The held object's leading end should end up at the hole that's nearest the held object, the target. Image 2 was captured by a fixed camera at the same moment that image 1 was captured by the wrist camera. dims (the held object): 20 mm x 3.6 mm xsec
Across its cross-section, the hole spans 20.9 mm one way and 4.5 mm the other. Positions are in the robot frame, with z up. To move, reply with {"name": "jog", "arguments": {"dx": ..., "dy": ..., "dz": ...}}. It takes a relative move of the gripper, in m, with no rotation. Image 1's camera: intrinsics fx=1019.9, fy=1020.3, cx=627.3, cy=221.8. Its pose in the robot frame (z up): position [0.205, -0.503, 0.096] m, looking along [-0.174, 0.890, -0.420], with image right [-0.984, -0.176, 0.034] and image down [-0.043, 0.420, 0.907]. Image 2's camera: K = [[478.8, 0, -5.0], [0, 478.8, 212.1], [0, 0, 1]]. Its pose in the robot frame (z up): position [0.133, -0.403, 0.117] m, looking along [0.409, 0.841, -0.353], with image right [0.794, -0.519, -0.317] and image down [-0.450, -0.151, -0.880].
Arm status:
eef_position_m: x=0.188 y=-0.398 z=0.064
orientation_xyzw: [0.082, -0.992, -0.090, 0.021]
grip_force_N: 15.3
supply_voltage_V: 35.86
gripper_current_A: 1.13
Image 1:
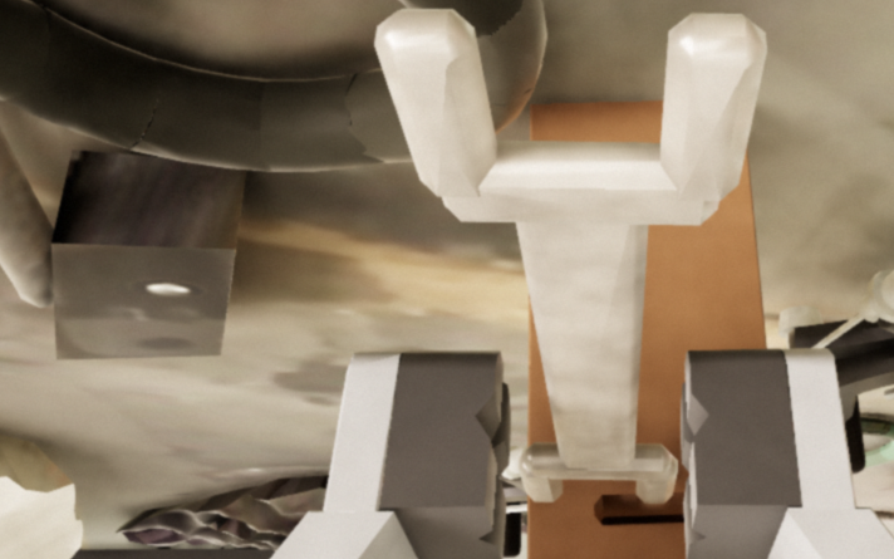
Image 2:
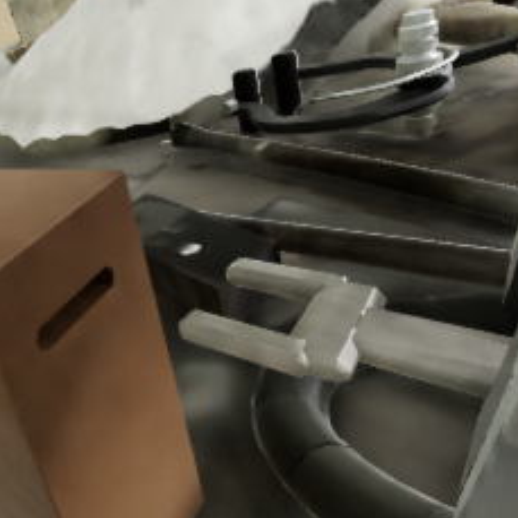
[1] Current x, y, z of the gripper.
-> x=0.188 y=-0.398 z=0.064
